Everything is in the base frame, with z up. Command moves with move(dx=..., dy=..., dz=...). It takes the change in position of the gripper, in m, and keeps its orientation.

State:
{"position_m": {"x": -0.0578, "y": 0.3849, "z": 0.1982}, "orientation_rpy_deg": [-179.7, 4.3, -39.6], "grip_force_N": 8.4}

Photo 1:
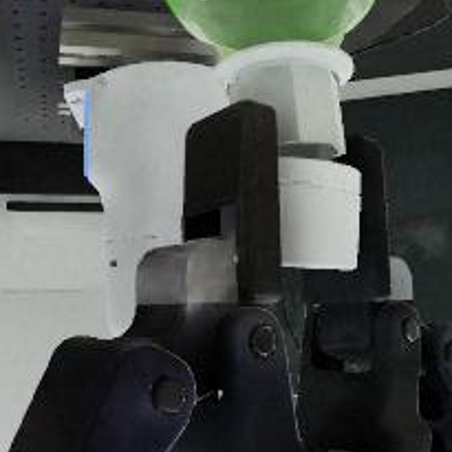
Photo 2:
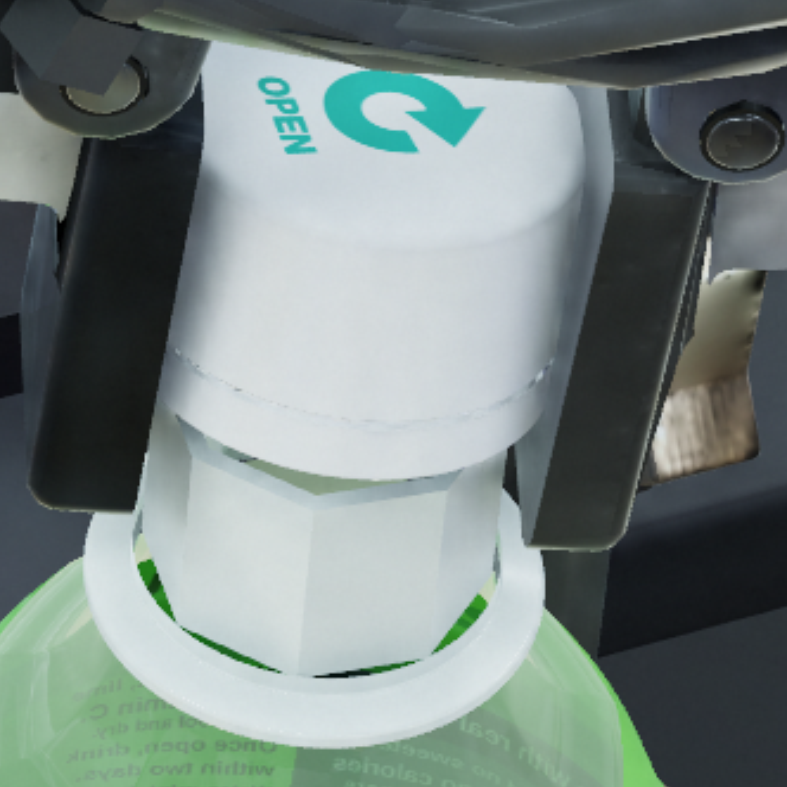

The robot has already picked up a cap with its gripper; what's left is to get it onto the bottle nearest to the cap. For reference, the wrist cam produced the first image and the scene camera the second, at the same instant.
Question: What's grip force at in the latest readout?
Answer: 8.4 N

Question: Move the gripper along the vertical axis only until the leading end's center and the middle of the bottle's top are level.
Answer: move(dx=0.0000, dy=0.0000, dz=-0.0029)
